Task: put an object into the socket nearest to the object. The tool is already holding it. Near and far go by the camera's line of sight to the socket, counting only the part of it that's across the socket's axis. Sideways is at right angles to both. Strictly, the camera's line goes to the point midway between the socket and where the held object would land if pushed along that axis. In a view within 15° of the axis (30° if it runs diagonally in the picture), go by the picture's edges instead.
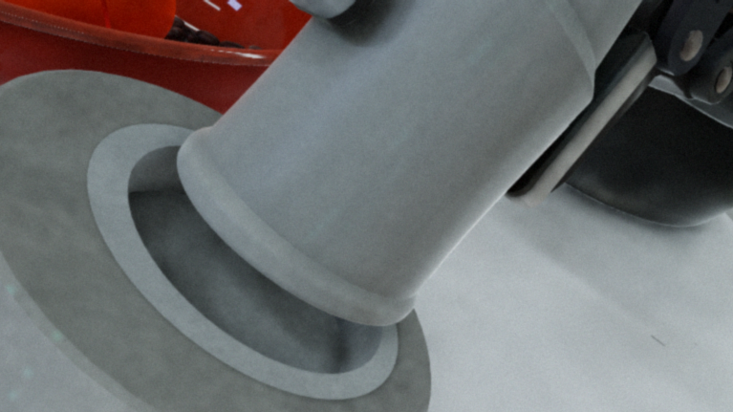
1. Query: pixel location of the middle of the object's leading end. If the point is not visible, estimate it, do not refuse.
x=307, y=236

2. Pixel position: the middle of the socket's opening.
x=281, y=255

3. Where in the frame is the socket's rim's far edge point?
x=322, y=218

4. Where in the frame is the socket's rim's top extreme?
x=163, y=146

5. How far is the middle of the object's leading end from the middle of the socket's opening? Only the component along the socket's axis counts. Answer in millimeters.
3 mm

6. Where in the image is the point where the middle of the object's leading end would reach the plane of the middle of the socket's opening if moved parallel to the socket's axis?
x=296, y=245

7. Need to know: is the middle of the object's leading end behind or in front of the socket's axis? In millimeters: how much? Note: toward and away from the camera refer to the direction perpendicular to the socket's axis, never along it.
6 mm behind

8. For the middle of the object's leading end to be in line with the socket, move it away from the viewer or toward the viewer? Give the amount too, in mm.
6 mm toward

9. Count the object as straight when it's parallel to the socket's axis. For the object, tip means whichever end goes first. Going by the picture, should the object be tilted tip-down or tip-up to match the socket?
tip-up

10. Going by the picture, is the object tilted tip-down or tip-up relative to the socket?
tip-down

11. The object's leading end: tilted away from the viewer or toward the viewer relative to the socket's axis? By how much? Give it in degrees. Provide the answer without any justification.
4° toward

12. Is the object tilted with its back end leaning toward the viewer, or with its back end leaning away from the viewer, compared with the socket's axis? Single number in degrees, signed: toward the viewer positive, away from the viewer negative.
-4
